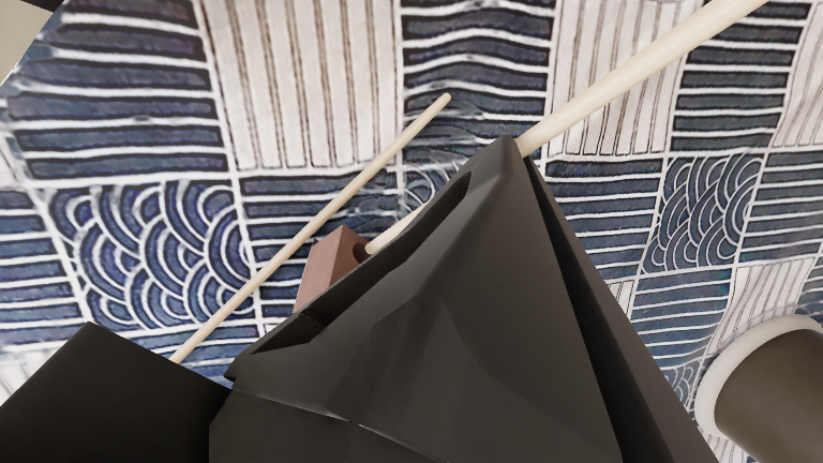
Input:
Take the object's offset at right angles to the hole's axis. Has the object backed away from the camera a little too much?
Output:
Yes
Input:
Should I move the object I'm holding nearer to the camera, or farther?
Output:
I should move it nearer.
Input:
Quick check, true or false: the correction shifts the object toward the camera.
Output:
True
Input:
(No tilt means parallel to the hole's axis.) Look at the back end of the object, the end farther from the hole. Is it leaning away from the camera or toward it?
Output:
Toward it
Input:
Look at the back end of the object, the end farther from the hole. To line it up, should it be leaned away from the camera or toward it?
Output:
Away
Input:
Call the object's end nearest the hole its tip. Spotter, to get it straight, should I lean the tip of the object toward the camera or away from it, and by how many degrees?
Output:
Toward the camera, 16°
